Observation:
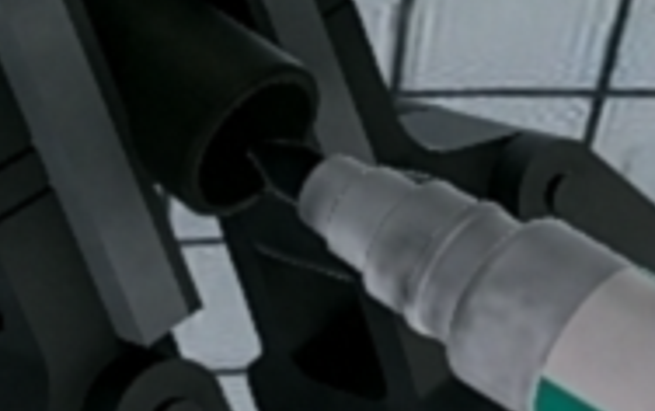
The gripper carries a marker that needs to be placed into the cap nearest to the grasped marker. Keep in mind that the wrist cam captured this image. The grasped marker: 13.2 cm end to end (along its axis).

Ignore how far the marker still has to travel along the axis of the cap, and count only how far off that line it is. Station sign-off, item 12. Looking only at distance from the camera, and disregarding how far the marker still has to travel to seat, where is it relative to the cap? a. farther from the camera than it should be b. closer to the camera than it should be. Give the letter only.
b
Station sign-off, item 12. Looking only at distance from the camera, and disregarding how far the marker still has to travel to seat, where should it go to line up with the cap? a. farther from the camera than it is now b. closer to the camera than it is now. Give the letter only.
a
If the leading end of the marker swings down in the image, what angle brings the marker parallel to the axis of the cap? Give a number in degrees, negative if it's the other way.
-4
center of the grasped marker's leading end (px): [253, 145]
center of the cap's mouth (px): [255, 144]
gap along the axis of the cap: 1 mm
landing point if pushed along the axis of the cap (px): [246, 140]
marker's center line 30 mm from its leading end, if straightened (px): [514, 333]
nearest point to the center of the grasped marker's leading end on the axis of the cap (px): [262, 149]
